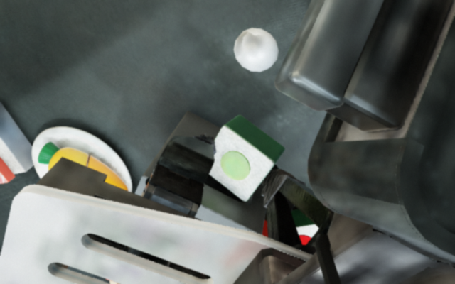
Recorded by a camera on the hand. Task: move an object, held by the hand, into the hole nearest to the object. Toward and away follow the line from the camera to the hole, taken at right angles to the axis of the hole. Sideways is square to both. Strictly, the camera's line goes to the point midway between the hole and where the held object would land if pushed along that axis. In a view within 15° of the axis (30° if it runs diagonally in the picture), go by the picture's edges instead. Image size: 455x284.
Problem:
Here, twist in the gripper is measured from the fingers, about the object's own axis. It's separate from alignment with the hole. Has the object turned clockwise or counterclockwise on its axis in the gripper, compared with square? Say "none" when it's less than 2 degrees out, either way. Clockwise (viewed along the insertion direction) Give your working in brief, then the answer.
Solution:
Across its leading end, its midline runs from (207, 160) to (251, 194)
Square in the fingers, that would run from (203, 166) to (254, 187)
So it's rolled about 23° clockwise
Answer: clockwise
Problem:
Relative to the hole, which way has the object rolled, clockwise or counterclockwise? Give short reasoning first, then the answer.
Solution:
Across its leading end, its midline runs from (207, 160) to (251, 194)
Matched to the hole, that would run from (204, 164) to (253, 190)
So it's rolled about 16° clockwise
Answer: clockwise
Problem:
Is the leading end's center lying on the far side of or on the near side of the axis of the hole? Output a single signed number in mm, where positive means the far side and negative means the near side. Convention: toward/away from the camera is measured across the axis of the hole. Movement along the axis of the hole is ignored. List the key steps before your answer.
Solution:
Leading end at (229, 177), hole at (226, 180)
Gap along the axis ≈ 3.6 mm
Pushed straight in, it lands at (226, 180)
Its miss has a component of 0.1 px to the near side
Scale that way ≈ 0.97 px/mm
Offset = 0.1 / 0.97 = 0.1 mm
Answer: -0.1
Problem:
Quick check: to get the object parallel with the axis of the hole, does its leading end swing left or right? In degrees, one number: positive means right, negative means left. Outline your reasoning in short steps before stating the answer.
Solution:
Leading end at (229, 177)
30 mm back along its center line: (250, 144)
If it were straight, that would be at (250, 145)
The difference has a component of 0.1 px right
At about 1.64 px/mm, that's 0.1 / 1.64 = 0.1 mm
Its back end leans asin(0.1 / 30) = 0° that way
Answer: 0
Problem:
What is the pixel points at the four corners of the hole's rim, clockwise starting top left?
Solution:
(205, 155), (256, 181), (250, 207), (194, 178)
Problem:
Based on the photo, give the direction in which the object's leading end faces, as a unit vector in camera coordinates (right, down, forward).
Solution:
[-0.43, 0.72, 0.55]
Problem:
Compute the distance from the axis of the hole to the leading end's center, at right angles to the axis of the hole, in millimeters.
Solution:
0.2 mm
